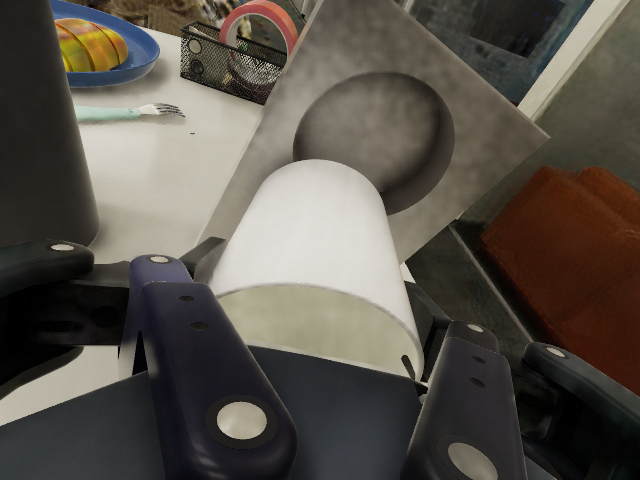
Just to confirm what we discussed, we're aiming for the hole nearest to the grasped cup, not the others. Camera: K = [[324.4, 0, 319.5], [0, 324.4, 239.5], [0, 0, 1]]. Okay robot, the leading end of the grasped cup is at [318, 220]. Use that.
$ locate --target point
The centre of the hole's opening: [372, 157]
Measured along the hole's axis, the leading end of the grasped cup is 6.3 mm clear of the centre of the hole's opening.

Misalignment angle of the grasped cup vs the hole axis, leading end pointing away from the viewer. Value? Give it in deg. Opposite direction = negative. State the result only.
6
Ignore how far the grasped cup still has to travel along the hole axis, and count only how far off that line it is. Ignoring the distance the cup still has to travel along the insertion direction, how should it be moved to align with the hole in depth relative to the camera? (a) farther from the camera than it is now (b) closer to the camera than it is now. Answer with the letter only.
b
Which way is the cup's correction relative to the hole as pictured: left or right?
Right
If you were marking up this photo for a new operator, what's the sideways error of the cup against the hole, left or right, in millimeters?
Left, 28.0 mm
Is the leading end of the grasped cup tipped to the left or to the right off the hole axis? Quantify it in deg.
Right, 3°
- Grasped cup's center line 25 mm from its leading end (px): [314, 252]
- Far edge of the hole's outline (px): [374, 218]
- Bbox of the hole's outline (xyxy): [292, 71, 454, 218]
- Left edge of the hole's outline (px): [293, 166]
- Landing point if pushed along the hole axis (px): [318, 213]
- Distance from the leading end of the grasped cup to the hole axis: 39.6 mm
